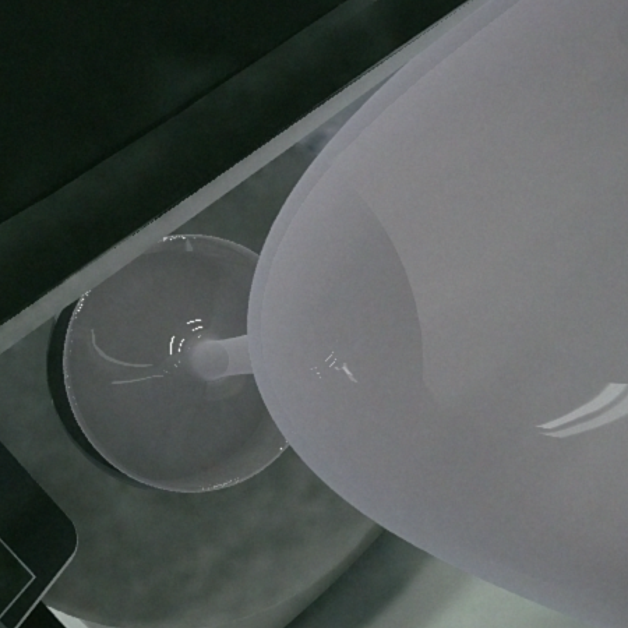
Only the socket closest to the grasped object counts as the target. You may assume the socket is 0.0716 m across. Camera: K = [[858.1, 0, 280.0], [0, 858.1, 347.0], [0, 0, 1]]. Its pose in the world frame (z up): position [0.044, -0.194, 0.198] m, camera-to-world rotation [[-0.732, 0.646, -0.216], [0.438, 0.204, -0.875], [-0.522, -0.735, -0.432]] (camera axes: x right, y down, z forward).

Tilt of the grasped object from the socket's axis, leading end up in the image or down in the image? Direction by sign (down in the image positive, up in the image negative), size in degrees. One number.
+1

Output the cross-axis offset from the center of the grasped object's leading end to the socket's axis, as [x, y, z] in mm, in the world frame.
[2.8, -0.7, 2.1]

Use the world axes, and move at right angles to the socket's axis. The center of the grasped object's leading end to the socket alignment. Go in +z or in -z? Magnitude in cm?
0.21 cm +z

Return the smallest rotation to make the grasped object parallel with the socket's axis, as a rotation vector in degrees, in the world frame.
[2, 1, -3]

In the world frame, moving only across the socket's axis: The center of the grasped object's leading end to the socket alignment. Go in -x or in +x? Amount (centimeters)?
0.28 cm +x

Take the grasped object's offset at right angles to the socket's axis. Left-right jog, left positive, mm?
3.5 mm

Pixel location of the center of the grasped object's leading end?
(194, 362)

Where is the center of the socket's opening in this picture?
(179, 363)

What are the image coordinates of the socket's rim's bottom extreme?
(179, 493)

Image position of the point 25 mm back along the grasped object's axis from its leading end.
(216, 359)

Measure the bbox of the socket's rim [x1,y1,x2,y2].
[46, 235, 303, 492]

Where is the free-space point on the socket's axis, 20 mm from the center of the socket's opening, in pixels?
(190, 361)

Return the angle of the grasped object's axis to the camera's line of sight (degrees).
13

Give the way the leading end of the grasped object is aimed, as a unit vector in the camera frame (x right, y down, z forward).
[-0.32, 0.05, 0.95]

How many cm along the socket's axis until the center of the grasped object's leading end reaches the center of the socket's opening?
Unclear from nearly end-on: about 0.00 to 1.20 cm. A look from the side would settle it.

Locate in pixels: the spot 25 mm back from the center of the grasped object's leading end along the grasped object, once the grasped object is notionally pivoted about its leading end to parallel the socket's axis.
(209, 360)
